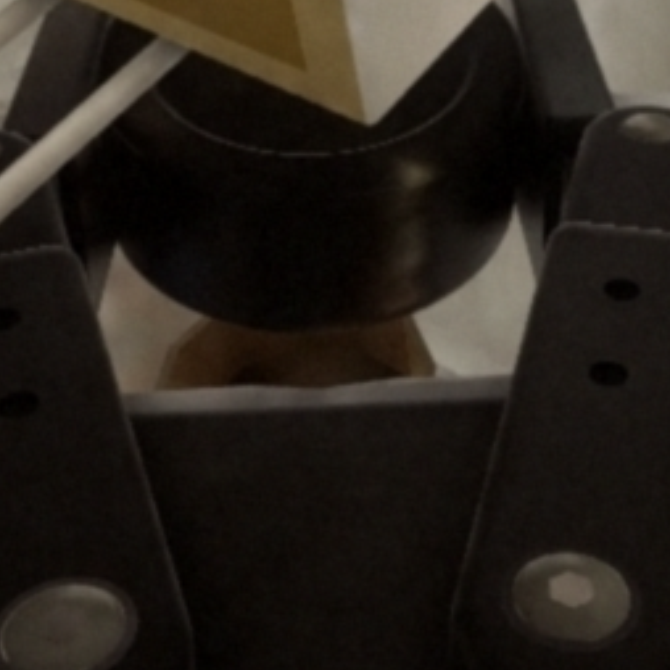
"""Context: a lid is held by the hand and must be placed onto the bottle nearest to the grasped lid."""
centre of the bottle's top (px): (292, 387)
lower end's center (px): (313, 185)
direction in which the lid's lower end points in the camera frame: [-0.04, 0.81, 0.58]
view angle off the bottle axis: 37°
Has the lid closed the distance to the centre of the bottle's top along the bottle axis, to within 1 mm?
no
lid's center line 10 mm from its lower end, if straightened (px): (299, 120)
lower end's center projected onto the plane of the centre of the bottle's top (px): (363, 423)
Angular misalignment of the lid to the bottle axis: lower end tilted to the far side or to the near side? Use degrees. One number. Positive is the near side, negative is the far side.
5
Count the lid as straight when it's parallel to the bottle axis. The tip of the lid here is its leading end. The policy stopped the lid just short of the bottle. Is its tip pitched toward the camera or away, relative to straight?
Its tip is pitched toward the camera.
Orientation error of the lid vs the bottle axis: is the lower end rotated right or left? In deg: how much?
8° left
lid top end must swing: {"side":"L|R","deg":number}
{"side":"L","deg":8}
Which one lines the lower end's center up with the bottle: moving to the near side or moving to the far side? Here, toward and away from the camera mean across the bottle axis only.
far side
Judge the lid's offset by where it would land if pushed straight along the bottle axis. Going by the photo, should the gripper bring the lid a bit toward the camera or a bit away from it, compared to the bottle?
A bit away from the camera, 8.5 mm.
